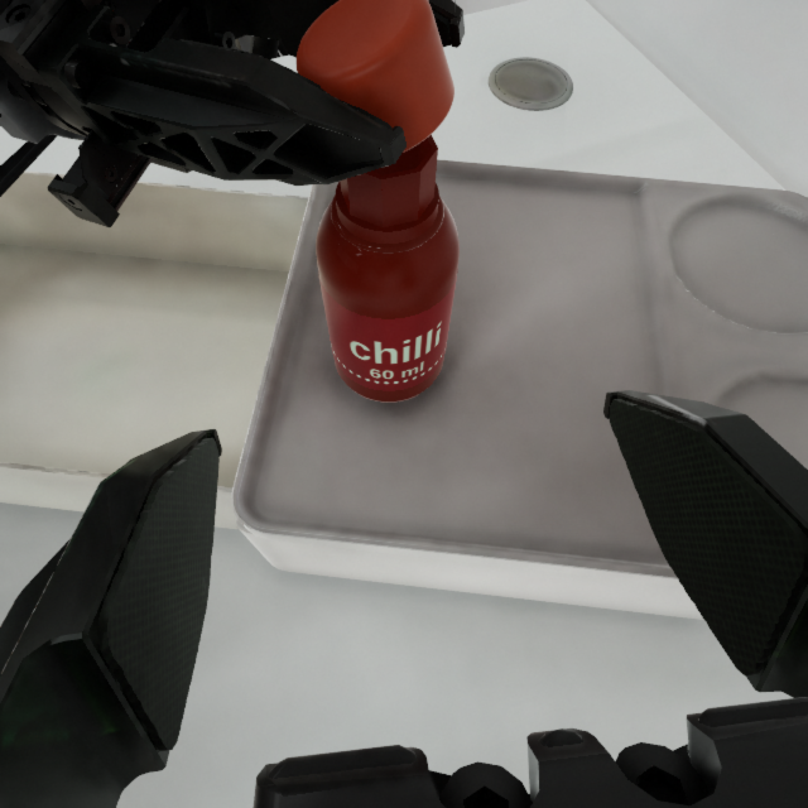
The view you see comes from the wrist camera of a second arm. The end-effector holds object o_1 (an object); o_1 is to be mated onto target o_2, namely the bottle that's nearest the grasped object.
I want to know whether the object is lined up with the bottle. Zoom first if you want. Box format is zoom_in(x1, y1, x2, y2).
zoom_in(260, 0, 550, 290)
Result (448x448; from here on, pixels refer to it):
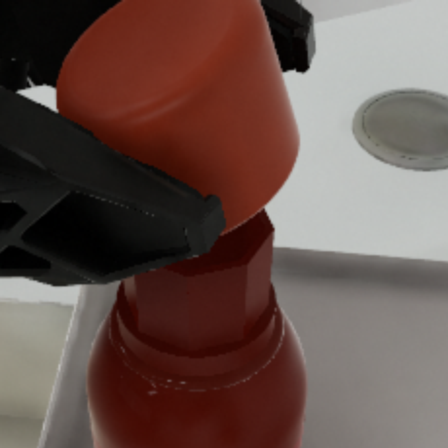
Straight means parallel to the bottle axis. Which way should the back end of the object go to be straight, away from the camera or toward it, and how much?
Away from the camera, 2 degrees.
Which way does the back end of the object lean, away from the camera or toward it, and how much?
Toward the camera, 2 degrees.
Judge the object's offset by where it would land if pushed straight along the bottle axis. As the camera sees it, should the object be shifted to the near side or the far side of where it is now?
the near side
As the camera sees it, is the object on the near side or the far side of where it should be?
the far side
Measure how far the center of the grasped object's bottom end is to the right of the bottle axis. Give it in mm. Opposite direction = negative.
1.2
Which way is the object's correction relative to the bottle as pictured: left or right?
Left
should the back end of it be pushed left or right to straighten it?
right
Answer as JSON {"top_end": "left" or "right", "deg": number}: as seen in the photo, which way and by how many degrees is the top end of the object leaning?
{"top_end": "left", "deg": 21}
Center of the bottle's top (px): (196, 223)
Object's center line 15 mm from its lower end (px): (164, 79)
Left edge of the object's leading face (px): (113, 203)
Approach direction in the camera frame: [-0.02, 0.47, 0.88]
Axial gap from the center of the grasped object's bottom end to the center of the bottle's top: 7.7 mm
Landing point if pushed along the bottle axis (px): (204, 217)
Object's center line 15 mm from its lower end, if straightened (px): (203, 70)
